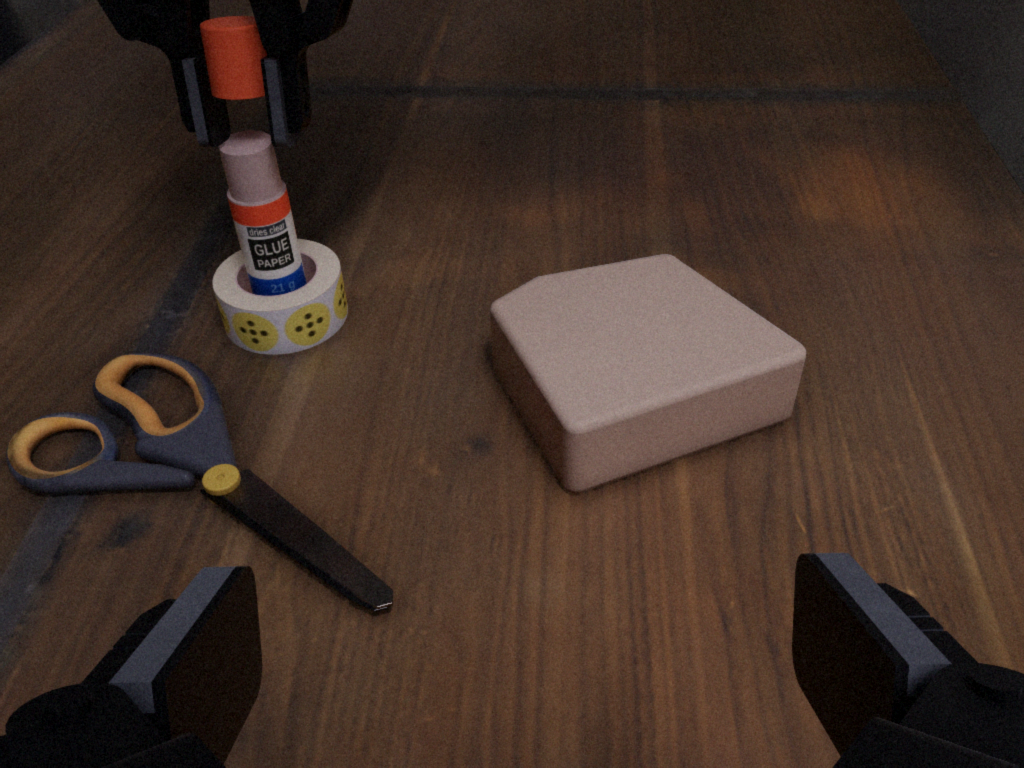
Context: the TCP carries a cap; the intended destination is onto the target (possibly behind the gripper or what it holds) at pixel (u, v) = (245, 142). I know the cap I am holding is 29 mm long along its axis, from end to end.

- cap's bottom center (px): (244, 91)
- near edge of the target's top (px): (247, 154)
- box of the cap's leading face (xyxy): [212, 83, 276, 99]
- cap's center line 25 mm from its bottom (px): (234, 30)
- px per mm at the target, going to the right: 2.3
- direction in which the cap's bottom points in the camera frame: [0.02, 0.85, 0.53]
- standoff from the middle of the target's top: 23 mm
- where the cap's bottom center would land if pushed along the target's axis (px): (255, 140)
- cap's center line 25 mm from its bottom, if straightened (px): (231, 33)
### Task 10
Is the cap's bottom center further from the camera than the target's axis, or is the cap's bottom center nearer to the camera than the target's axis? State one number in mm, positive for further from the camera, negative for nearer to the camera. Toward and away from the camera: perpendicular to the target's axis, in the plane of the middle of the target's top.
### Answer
0
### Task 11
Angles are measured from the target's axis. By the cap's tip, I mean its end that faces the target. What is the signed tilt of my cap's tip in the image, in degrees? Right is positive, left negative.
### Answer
-3°
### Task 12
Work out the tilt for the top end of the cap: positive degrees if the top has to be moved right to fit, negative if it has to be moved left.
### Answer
-3°
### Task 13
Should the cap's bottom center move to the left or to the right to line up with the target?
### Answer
left
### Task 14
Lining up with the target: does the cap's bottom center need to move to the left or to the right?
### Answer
left
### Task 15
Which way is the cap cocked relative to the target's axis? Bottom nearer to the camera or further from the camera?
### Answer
nearer
